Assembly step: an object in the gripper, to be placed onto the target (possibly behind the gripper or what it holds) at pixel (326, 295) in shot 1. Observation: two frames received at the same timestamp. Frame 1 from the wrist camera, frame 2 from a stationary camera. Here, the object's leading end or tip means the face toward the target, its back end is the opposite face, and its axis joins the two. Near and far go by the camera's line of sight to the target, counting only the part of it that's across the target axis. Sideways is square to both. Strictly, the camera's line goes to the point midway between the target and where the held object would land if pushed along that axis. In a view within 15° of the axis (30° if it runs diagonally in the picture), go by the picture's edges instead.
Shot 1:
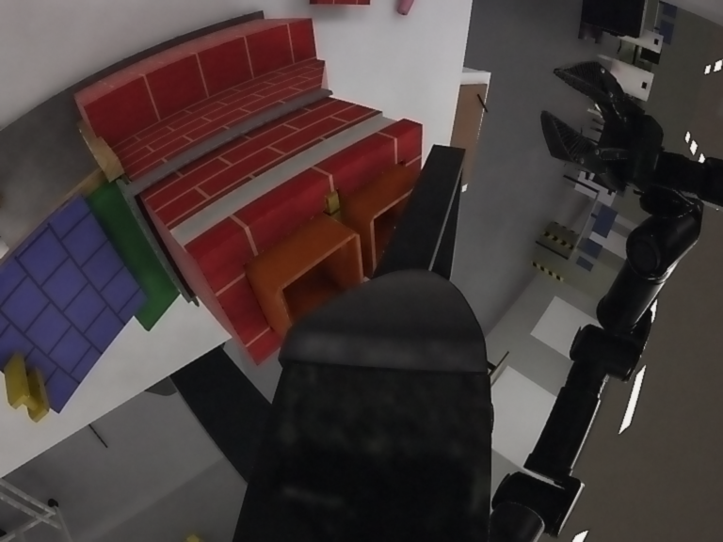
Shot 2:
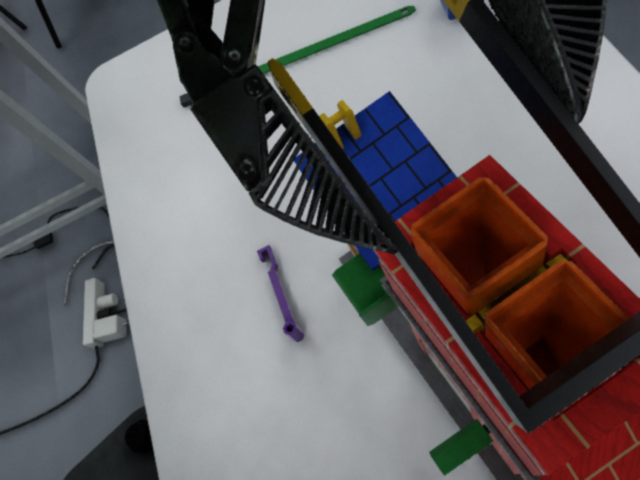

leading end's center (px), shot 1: [379, 347]
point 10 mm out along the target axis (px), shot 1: [344, 308]
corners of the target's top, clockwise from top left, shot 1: [271, 292], [359, 227], [366, 296], [297, 355]
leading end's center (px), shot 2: [471, 185]
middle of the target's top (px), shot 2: [476, 234]
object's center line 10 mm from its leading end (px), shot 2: [478, 179]
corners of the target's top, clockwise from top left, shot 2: [405, 227], [484, 171], [554, 241], [467, 302]
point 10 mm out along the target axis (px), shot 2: [475, 224]
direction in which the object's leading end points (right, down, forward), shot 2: [0.04, 0.09, 0.99]
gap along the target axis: 32.9 mm
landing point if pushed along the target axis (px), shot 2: [473, 222]
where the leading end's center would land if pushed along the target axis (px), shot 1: [316, 299]

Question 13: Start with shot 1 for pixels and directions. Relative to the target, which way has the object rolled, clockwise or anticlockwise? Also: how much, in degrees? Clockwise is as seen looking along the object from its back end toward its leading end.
0°

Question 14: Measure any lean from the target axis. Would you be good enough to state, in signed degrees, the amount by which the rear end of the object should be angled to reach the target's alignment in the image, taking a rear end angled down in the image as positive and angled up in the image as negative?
+22°

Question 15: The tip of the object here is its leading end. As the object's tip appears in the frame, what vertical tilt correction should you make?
Tip tilted up

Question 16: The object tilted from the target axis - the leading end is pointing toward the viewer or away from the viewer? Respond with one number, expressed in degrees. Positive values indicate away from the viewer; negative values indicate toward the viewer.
-8

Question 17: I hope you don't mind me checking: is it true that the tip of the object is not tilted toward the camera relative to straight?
No

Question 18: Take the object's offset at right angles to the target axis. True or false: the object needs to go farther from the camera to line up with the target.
True

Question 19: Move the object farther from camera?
Yes

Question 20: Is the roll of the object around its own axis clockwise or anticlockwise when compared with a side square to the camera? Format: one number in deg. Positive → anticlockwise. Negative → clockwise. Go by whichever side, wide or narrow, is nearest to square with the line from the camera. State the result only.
-29

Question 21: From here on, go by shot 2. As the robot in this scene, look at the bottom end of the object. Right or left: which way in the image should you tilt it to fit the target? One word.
right
